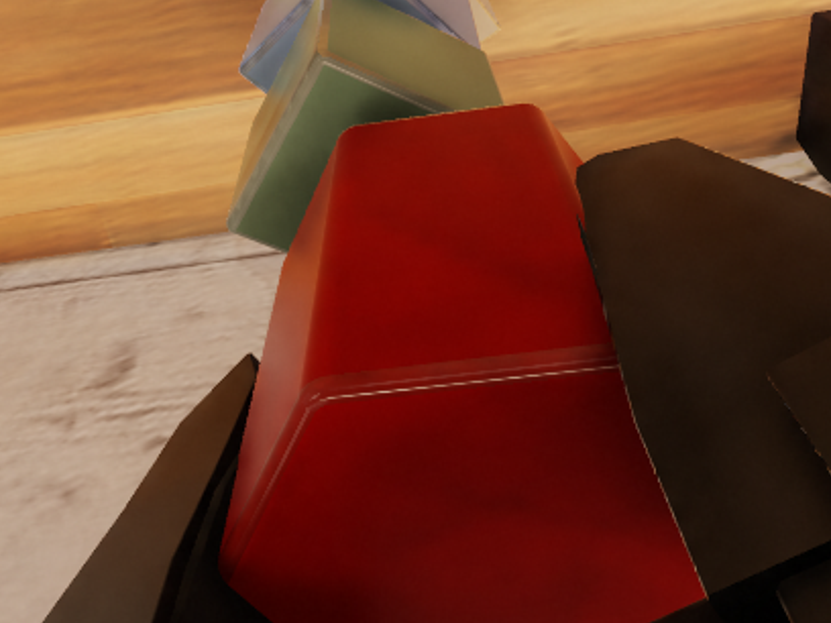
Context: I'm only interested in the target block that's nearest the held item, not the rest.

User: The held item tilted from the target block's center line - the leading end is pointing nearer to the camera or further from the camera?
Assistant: further

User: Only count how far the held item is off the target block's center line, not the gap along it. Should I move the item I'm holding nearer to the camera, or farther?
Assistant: I should move it nearer.

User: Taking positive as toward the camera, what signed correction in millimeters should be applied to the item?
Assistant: +5.3 mm

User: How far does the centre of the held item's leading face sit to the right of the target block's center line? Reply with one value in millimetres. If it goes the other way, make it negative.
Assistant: 9.8

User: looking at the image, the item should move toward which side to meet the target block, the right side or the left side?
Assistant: the left side

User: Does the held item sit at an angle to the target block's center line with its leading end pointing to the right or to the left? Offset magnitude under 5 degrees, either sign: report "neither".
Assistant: neither

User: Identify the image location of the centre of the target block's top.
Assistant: (369, 190)

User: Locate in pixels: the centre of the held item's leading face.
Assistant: (454, 247)

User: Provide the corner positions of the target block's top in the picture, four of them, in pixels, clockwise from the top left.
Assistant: (317, 49), (525, 144), (413, 309), (220, 234)

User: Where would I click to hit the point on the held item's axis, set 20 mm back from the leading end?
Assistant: (475, 366)

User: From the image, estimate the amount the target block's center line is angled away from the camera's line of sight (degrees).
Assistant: 33.8

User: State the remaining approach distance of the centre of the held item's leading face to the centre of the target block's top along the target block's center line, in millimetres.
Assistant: 6.6 mm

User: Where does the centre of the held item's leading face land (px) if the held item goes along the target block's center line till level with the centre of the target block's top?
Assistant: (448, 215)
